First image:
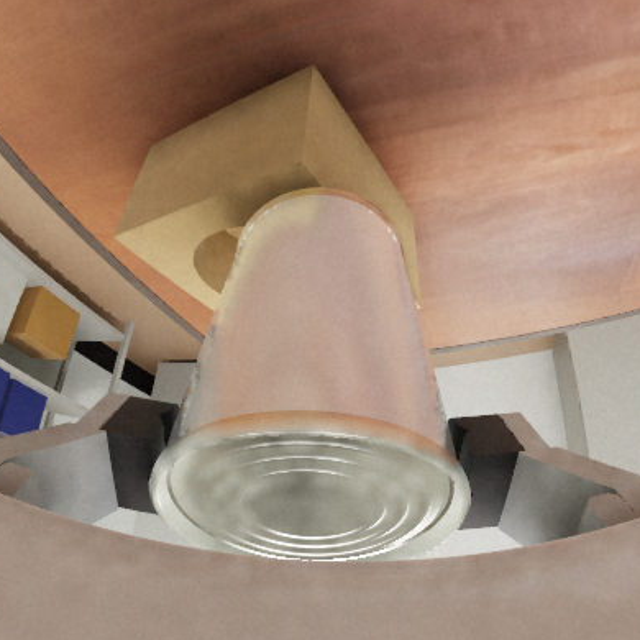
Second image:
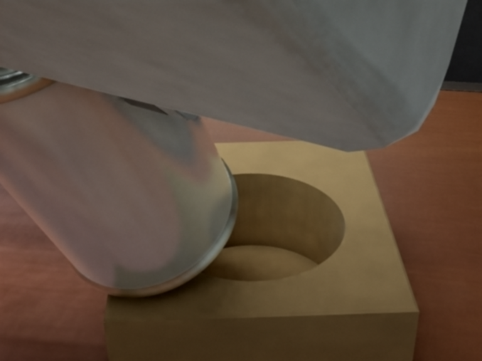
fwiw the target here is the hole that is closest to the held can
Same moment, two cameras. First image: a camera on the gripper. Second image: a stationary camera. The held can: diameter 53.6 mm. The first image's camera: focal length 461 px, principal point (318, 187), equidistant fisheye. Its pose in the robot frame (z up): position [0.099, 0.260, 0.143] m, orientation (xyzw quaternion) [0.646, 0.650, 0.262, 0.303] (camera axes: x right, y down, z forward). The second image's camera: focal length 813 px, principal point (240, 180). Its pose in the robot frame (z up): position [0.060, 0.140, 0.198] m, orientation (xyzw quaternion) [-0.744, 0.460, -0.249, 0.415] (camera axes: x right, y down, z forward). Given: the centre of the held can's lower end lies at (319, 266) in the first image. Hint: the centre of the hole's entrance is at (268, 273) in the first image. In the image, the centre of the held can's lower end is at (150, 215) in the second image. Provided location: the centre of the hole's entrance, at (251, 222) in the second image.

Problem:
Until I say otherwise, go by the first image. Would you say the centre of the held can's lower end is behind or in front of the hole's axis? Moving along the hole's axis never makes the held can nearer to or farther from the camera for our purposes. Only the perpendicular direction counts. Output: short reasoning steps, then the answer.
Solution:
The first image: leading end at (319, 266), hole at (268, 273)
The second image: leading end at (150, 215), hole at (251, 222)
Let g be the gap along the axis, d the offset away from the first image's camera, and s the offset to the right in the first image
s ≈ 17.3 mm
In the first image it looks -4.6 mm out along the axis: 0.85 g + 0.52 d - 0.03 s = -4.6
In the second image it looks -29.7 mm across the axis (right is positive): 0.55 d - 0.83 s = -29.7
Solving: g = 12.3 mm, d = -27.9 mm
Final answer: In front
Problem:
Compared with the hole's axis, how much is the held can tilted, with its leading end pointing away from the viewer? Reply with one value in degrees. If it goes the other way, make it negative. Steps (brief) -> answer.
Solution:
If it were straight, the held can would be seen about 57° from end-on
It's seen about 30° from end-on
Its tail end leans 57 - 30 = 27° toward the viewer, so its leading end points away from the viewer
Final answer: 27
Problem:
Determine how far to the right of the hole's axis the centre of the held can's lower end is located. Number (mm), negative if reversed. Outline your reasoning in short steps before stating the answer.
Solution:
Leading end at (319, 266), hole at (268, 273)
Gap along the axis ≈ 12.2 mm
Pushed straight in, it lands at (321, 235)
Its miss has a component of 48.8 px to the right
Scale that way ≈ 2.81 px/mm
Offset = 48.8 / 2.81 = 17.4 mm
Final answer: 17.4
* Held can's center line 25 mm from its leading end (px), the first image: (317, 312)
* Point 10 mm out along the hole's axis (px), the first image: (265, 296)
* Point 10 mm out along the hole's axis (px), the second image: (251, 195)
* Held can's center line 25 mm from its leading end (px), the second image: (118, 167)
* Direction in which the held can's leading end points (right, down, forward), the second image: [0.25, 0.55, 0.80]
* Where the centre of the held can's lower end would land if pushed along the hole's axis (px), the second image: (153, 248)
